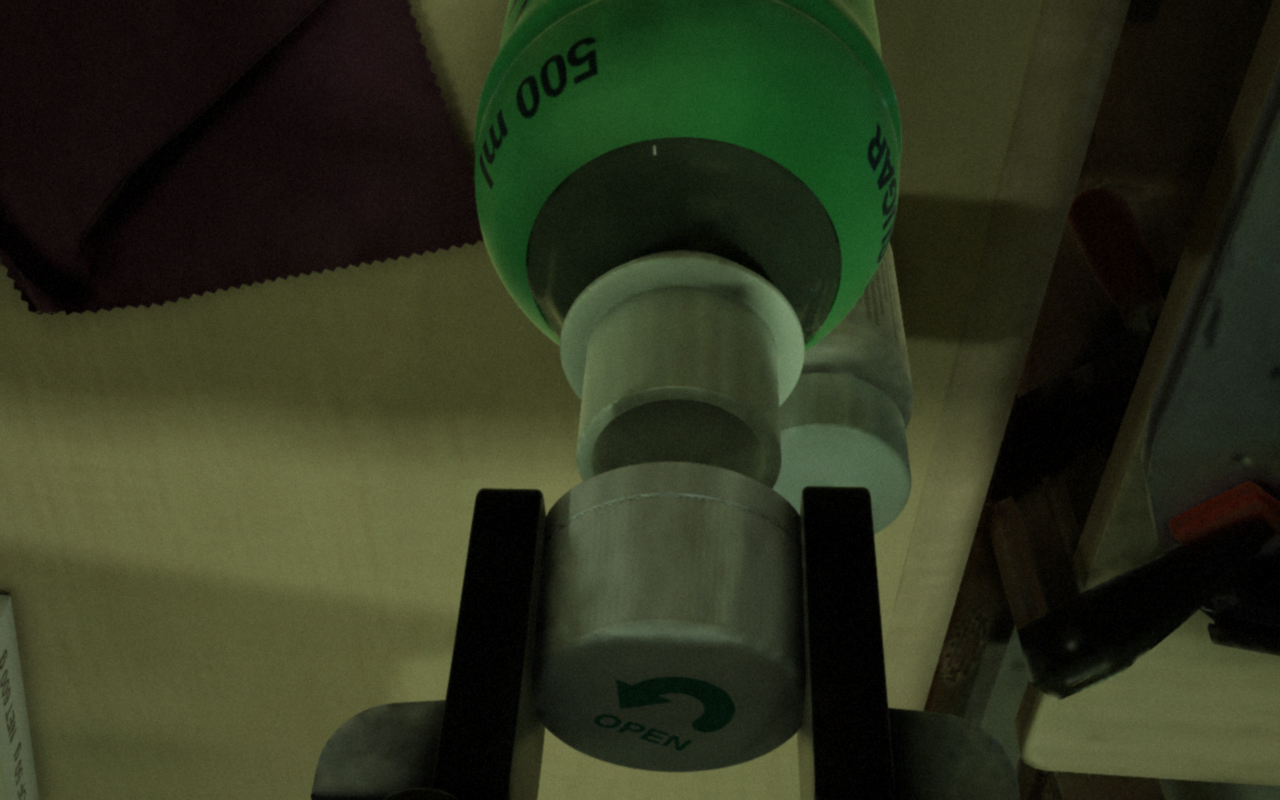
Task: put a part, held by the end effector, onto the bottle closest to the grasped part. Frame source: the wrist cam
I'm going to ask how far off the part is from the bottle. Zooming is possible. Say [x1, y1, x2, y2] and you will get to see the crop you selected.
[400, 230, 970, 800]
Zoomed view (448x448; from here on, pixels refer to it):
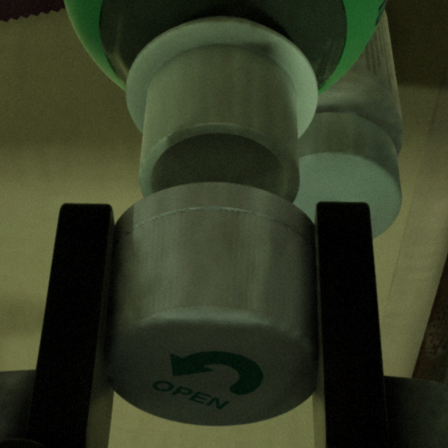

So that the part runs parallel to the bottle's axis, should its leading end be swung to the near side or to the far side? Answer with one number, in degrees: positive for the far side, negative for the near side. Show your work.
Leading end at [215, 249]
20 mm back along its center line: [212, 370]
If it were straight, that would be at [211, 364]
The difference has a component of 6.5 px to the far side
At about 4.43 px/mm, that's 6.5 / 4.43 = 1.5 mm
Its back end leans asin(1.5 / 20) = 4° that way, so its leading end points to the near side
So: 4

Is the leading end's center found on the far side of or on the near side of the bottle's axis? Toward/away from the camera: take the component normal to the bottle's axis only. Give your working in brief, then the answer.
Leading end at [215, 249], bottle at [218, 183]
Gap along the axis ≈ 15.0 mm
Pushed straight on, it lands at [217, 175]
Its miss has a component of 7.7 px to the near side
Scale that way ≈ 4.51 px/mm
Offset = 7.7 / 4.51 = 1.7 mm
So: Near side

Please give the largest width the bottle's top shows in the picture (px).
162 px

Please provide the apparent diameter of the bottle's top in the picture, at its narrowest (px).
113 px

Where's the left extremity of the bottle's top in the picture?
[137, 180]

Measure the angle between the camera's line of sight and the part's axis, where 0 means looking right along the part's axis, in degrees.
53°

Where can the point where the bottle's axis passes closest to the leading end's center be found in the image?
[216, 256]
